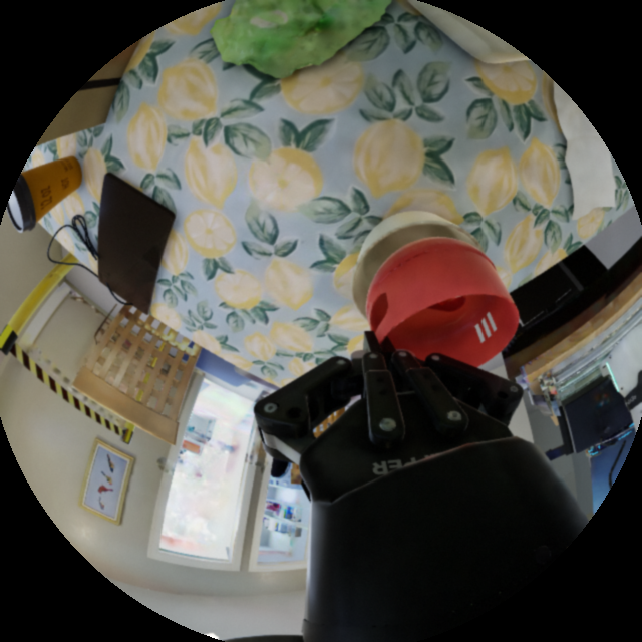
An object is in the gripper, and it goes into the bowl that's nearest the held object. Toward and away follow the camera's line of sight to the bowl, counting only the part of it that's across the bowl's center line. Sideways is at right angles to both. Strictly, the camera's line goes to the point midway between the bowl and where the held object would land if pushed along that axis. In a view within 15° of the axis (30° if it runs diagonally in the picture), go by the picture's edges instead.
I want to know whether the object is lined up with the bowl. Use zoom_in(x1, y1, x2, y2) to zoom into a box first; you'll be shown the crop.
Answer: zoom_in(310, 120, 560, 370)
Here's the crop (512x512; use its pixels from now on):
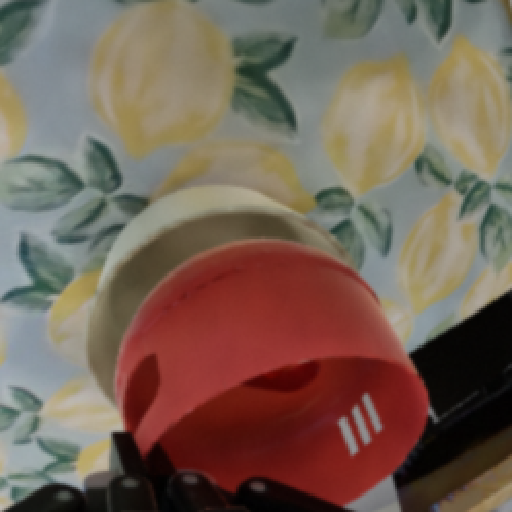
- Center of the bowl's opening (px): [232, 344]
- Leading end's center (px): [242, 338]
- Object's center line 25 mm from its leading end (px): [257, 379]
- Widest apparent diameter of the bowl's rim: 275 px
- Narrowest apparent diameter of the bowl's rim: 216 px
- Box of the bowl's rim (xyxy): [90, 212, 360, 435]
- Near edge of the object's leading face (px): [206, 247]
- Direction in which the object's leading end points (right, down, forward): [0.04, -0.78, 0.62]
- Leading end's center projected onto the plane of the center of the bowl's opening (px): [235, 322]

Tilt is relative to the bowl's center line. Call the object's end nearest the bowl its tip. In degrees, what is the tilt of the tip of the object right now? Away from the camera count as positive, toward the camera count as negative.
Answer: -4.9°

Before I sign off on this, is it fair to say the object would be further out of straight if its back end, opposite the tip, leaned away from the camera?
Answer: Yes

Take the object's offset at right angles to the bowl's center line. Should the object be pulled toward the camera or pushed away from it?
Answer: pushed

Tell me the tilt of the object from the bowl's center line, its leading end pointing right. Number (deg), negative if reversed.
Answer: -0.5

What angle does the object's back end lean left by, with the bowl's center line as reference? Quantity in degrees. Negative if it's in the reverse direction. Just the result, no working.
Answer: -0.5
